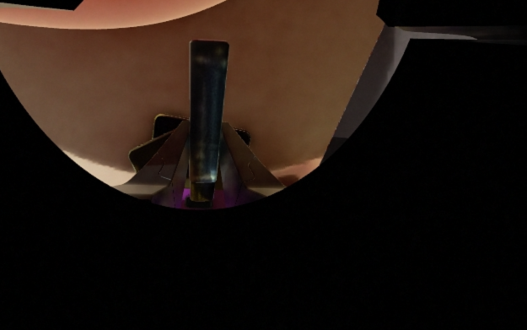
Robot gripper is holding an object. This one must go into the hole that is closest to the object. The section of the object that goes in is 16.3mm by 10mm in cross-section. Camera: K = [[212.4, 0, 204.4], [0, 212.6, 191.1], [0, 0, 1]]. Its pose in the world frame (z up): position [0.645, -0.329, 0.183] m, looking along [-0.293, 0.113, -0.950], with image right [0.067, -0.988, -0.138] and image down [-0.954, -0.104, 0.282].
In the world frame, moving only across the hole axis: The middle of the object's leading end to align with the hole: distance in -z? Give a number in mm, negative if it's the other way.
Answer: 1.7
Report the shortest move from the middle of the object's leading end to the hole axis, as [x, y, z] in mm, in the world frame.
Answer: [0.8, 2.2, -1.7]
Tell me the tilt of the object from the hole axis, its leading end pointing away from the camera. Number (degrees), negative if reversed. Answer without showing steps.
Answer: -1.4
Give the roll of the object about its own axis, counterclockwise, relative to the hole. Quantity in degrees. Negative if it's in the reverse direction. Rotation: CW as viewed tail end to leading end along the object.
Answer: 4.8
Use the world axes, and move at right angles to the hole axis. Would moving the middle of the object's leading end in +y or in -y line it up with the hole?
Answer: +y
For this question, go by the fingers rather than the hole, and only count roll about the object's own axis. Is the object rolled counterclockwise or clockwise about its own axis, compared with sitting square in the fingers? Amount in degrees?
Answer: Counterclockwise, 3.2°
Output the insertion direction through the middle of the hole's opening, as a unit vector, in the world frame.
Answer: [-0.92, 0.03, -0.38]
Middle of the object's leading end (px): (201, 197)
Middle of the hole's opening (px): (198, 202)
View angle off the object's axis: 50.1°
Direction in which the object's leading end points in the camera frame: [-0.05, 0.78, 0.62]
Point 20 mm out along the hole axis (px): (199, 180)
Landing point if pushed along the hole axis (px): (201, 204)
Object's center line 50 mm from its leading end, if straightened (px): (204, 129)
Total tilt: 1.5°
